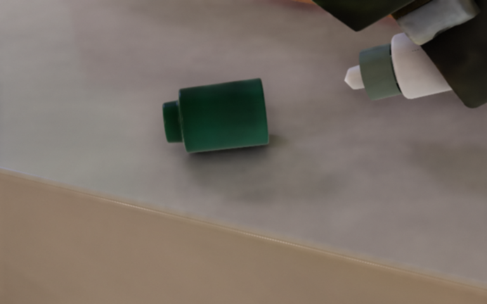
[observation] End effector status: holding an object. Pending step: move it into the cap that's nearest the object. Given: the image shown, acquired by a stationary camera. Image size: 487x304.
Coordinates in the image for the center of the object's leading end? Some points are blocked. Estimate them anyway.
(344, 80)

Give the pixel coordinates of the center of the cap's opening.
(264, 110)

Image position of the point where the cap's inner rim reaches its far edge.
(263, 110)

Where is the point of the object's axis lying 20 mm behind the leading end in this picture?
(414, 64)

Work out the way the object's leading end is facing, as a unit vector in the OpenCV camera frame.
[-0.92, 0.20, 0.34]

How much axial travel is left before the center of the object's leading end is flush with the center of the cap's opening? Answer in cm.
2.29 cm

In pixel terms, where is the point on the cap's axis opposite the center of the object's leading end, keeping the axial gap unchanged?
(346, 101)

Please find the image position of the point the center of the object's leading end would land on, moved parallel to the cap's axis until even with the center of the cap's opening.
(262, 90)

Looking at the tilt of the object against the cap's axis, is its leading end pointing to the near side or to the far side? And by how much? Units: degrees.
far side, 20°

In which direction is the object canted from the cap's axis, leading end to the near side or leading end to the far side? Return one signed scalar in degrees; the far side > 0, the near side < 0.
20

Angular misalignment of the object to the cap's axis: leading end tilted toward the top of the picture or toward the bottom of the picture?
down

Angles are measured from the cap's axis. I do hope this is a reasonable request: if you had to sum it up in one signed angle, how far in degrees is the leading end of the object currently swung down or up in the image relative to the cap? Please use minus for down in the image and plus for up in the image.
-6°
